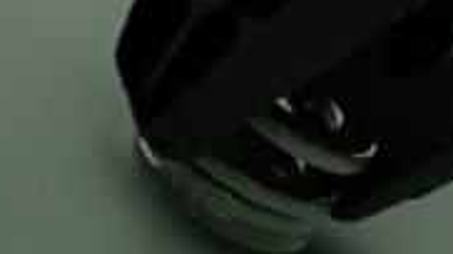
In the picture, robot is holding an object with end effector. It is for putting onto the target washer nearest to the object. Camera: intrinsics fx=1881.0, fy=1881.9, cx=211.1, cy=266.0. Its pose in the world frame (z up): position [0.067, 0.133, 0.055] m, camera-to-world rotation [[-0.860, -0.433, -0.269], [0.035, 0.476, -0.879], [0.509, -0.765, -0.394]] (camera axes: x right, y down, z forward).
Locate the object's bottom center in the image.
(282, 102)

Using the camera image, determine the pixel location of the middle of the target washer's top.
(254, 138)

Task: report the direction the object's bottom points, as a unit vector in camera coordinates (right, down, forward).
[-0.56, 0.70, 0.44]

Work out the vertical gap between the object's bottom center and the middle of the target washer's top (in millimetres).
5

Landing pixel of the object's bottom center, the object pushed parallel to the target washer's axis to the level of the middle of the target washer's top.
(256, 142)

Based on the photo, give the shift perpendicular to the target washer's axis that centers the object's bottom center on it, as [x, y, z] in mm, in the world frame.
[0.2, -0.6, 0.0]

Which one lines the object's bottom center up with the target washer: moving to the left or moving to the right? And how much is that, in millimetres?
0 mm

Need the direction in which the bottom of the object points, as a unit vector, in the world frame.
[0.06, -0.07, -1.00]

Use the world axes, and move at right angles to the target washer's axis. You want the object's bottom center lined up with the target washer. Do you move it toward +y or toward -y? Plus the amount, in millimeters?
1 mm -y

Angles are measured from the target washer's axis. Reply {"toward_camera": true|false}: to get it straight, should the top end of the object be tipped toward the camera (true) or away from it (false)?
{"toward_camera": false}

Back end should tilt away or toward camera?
away
